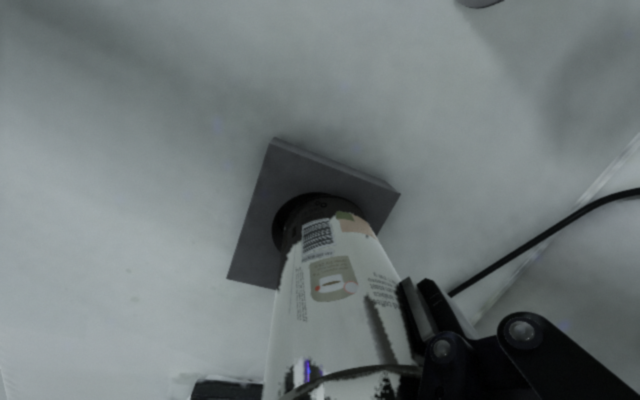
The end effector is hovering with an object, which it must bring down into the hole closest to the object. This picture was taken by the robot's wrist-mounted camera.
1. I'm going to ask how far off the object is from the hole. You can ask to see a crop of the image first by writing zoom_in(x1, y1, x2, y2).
zoom_in(150, 90, 460, 400)
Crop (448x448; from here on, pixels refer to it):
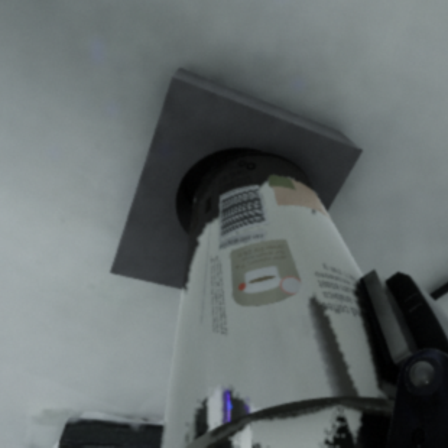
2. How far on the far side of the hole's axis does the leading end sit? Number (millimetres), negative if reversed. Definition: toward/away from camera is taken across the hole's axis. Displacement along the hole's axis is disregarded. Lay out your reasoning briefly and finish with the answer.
Leading end at [254, 208], hole at [238, 205]
Gap along the axis ≈ 1.5 mm
Pushed straight in, it lands at [254, 206]
Its miss has a component of 4.3 px further from the camera
Scale that way ≈ 1.41 px/mm
Offset = 4.3 / 1.41 = 3.0 mm
So: 3.0
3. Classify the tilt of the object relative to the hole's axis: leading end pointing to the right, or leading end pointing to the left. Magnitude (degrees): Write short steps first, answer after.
Leading end at [254, 208]
50 mm back along its center line: [266, 268]
If it were straight, that would be at [267, 267]
The difference has a component of 1.4 px to the left
At about 2.2 px/mm, that's 1.4 / 2.2 = 0.6 mm
Its rear end leans asin(0.6 / 50) = 1° that way, so its leading end points to the right
So: right, 1°
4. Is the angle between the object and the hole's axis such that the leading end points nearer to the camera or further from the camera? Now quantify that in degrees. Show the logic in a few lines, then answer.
If it were straight, the object would be seen about 33° from end-on
It's seen about 33° from end-on
Its rear end leans 33 - 33 = 0°
So: 0°
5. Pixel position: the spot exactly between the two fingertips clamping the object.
[302, 339]
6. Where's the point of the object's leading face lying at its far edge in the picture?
[262, 255]
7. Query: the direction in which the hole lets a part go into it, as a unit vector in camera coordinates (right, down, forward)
[-0.09, -0.40, 0.91]
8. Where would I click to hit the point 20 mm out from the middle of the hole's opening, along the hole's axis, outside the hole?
[241, 224]
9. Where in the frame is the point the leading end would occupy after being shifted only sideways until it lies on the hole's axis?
[238, 206]
